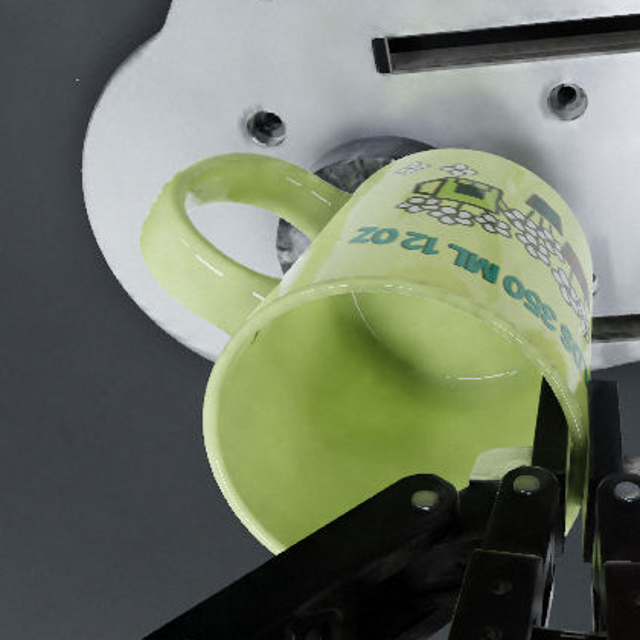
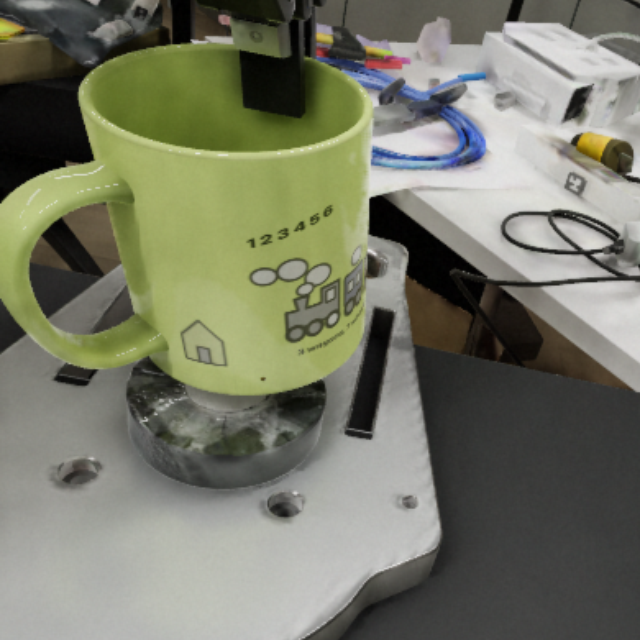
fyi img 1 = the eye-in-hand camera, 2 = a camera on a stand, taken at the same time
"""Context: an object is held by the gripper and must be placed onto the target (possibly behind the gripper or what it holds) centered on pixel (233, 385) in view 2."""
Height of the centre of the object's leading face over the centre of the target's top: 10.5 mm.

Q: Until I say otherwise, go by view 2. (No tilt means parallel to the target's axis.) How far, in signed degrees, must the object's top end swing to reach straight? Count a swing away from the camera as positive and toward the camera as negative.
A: +2°
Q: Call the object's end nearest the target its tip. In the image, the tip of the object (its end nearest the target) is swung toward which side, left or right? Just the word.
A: right
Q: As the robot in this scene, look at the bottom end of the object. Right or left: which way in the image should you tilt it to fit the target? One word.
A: left
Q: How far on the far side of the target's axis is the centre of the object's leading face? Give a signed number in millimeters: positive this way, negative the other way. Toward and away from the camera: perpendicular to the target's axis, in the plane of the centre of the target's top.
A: 26
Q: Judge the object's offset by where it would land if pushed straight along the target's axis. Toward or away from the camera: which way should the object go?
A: Toward the camera
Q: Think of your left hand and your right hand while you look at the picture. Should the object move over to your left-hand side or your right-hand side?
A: It should move over to the left-hand side.
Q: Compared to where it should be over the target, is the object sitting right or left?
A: right
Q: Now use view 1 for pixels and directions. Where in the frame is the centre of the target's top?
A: (382, 257)
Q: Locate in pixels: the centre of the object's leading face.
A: (460, 273)
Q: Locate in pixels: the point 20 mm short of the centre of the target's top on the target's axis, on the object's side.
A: (372, 290)
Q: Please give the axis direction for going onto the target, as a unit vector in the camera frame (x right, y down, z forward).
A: [0.03, -0.49, 0.87]
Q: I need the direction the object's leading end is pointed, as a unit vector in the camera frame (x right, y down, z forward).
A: [0.11, -0.38, 0.92]
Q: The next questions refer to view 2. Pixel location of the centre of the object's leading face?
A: (258, 324)
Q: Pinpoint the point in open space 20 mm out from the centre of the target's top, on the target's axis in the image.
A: (236, 345)
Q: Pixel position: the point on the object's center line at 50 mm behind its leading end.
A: (247, 217)
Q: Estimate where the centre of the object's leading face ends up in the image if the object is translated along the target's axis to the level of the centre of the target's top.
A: (256, 344)
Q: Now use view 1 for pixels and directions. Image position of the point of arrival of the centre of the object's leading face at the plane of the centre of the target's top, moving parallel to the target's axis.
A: (463, 256)
